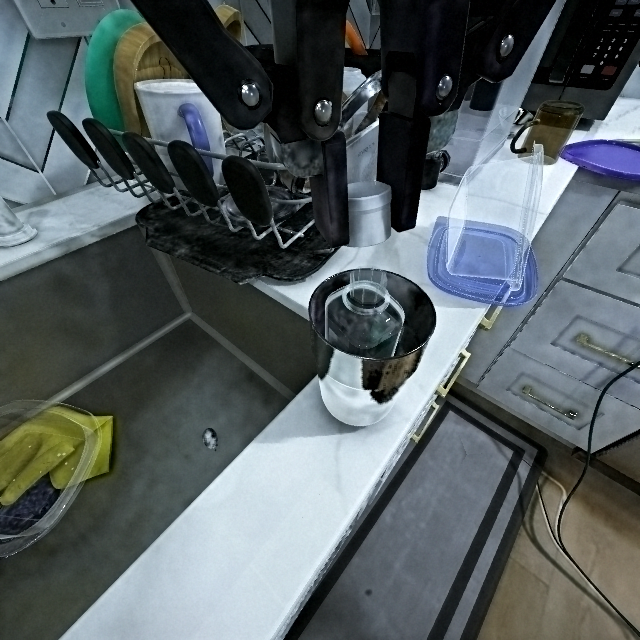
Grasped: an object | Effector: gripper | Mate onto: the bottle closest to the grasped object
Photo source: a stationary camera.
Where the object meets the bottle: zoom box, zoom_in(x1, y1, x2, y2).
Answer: zoom_in(250, 160, 430, 340)
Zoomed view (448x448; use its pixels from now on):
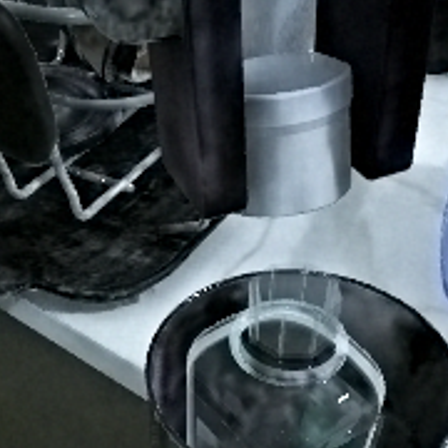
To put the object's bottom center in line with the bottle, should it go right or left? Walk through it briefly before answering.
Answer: Bottom at [281, 188], bottle at [295, 289]
Gap along the axis ≈ 22.8 mm
Pushed straight on, it lands at [270, 293]
Its miss has a component of 24.5 px left
Scale that way ≈ 5.21 px/mm
Offset = 24.5 / 5.21 = 4.7 mm
Final answer: right
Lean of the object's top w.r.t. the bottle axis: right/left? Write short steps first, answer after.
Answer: Bottom at [281, 188]
10 mm back along its center line: [277, 129]
If it were straight, that would be at [287, 133]
The difference has a component of 10.2 px left
At about 6.26 px/mm, that's 10.2 / 6.26 = 1.6 mm
Its top leans asin(1.6 / 10) = 9° that way, so its bottom points right
Final answer: left
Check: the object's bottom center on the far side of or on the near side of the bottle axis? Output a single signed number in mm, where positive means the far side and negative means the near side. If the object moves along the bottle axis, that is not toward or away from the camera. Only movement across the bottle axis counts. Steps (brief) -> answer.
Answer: Bottom at [281, 188], bottle at [295, 289]
Gap along the axis ≈ 22.8 mm
Pushed straight on, it lands at [270, 293]
Its miss has a component of 7.3 px to the near side
Scale that way ≈ 3.29 px/mm
Offset = 7.3 / 3.29 = 2.2 mm
Final answer: -2.2
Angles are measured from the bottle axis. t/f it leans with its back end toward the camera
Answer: false
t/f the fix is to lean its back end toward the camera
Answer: true
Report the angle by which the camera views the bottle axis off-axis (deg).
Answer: 51 deg
